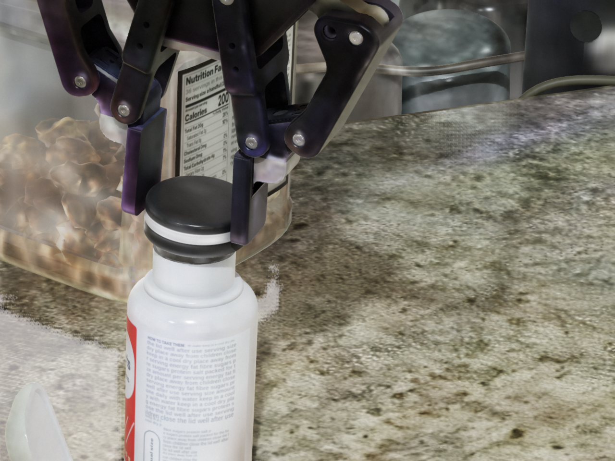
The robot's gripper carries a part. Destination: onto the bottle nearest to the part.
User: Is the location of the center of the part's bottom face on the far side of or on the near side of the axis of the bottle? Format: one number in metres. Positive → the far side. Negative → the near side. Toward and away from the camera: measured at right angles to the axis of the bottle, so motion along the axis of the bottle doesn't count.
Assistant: -0.0045

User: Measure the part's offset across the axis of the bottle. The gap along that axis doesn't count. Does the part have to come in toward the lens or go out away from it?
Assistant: out

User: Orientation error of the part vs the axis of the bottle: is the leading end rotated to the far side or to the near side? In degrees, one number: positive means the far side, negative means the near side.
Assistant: 5

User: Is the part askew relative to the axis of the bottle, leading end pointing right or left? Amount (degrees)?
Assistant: left, 2 deg

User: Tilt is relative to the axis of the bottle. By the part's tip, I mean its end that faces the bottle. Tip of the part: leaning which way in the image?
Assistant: Left

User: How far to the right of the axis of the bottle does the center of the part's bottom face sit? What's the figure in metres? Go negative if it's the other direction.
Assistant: 0.0004
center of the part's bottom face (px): x=196, y=232
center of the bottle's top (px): x=194, y=246
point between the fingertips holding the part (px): x=193, y=221
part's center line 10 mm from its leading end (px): x=198, y=209
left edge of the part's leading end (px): x=143, y=228
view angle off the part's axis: 61 deg
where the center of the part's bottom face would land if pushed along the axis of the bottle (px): x=195, y=251
